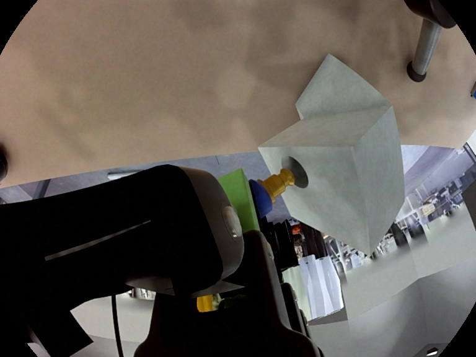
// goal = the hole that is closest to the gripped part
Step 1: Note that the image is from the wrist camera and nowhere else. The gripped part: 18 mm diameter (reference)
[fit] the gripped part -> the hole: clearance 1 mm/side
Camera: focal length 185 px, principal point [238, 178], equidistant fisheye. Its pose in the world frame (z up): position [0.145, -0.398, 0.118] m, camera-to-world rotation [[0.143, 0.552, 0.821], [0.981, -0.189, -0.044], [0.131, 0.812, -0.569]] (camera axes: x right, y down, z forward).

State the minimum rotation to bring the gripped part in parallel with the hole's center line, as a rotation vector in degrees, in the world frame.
[-2, 0, 0]

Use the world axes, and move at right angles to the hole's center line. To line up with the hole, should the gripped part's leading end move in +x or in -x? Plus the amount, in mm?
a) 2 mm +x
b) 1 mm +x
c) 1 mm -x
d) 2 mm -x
a

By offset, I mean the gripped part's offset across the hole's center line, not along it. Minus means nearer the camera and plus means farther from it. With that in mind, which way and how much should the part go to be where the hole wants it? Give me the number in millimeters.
+2 mm
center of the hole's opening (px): [294, 172]
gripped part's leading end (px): [290, 175]
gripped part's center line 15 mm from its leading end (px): [266, 191]
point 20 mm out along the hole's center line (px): [264, 194]
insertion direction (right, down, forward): [0.81, -0.54, 0.23]
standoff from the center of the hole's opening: 4 mm
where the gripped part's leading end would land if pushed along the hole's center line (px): [295, 170]
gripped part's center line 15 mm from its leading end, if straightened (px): [267, 192]
